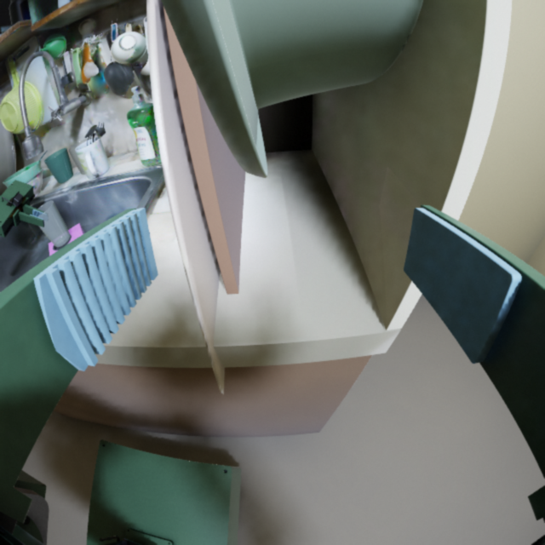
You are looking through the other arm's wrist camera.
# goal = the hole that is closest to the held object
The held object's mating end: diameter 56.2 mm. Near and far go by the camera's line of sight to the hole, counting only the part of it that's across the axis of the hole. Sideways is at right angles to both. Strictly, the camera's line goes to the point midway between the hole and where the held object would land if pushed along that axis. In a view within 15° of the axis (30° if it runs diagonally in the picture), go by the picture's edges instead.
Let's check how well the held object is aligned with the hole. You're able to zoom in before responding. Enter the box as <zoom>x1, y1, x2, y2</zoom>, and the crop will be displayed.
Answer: <zoom>20, 190, 120, 290</zoom>
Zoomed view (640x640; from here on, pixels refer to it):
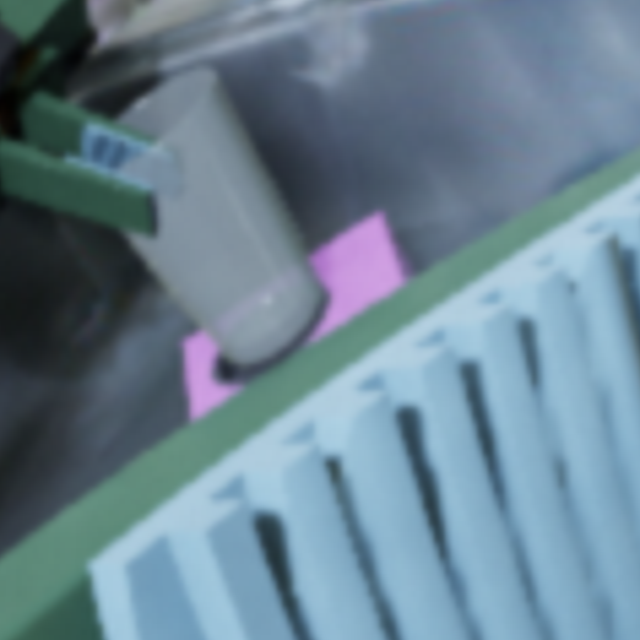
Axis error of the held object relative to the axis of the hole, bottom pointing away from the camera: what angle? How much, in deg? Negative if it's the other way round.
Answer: -1.0
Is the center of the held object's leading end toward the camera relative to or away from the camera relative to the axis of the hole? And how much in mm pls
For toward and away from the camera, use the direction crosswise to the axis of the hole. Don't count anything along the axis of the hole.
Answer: Unclear from this view: probably between 23 mm toward and 1 mm away. I'd look again from closer, or from another side.
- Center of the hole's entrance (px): (270, 333)
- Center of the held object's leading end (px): (276, 323)
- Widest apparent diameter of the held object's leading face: 117 px
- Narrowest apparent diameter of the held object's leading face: 47 px
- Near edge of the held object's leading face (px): (290, 343)
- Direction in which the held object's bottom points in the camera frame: [0.08, 0.66, 0.75]
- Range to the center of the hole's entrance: 81.9 cm
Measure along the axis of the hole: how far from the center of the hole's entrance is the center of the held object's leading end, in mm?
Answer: Can't tell exactly from this far: roughly 0 to 16 mm. A closer look would help.
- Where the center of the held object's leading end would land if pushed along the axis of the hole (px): (280, 328)
